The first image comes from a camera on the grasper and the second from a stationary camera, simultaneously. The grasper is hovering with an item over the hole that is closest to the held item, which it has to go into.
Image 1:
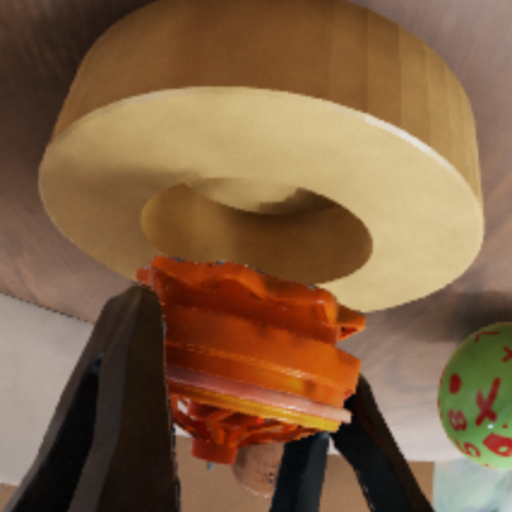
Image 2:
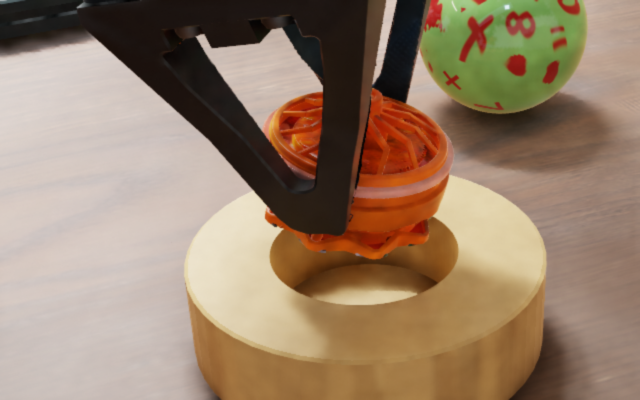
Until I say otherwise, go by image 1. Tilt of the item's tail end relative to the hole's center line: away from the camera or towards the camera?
away

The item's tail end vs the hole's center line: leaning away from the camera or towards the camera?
away

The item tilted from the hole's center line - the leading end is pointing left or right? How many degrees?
right, 5.6°

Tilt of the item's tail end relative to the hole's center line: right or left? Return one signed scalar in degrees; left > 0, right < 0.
5.6

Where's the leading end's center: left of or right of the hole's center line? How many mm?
right, 0.6 mm

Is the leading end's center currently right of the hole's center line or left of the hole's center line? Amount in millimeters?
right, 0.6 mm

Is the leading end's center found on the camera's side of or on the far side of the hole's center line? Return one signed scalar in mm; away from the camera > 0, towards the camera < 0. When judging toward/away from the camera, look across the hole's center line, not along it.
-3.8
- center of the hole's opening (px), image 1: (255, 242)
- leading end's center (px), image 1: (251, 296)
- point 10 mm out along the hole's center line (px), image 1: (250, 281)
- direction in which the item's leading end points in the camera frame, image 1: [0.22, -0.94, 0.25]
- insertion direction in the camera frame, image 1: [0.12, -0.92, 0.39]
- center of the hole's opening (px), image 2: (363, 249)
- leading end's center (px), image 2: (348, 207)
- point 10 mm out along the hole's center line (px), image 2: (362, 219)
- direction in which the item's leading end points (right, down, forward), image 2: [-0.11, 0.83, 0.54]
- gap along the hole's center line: 14.7 mm
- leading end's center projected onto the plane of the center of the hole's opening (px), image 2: (350, 251)
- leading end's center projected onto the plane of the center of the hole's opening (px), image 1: (259, 235)

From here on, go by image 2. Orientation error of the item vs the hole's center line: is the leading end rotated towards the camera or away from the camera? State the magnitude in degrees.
away, 2.7°

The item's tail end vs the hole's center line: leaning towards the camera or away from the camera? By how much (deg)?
towards, 2.7°
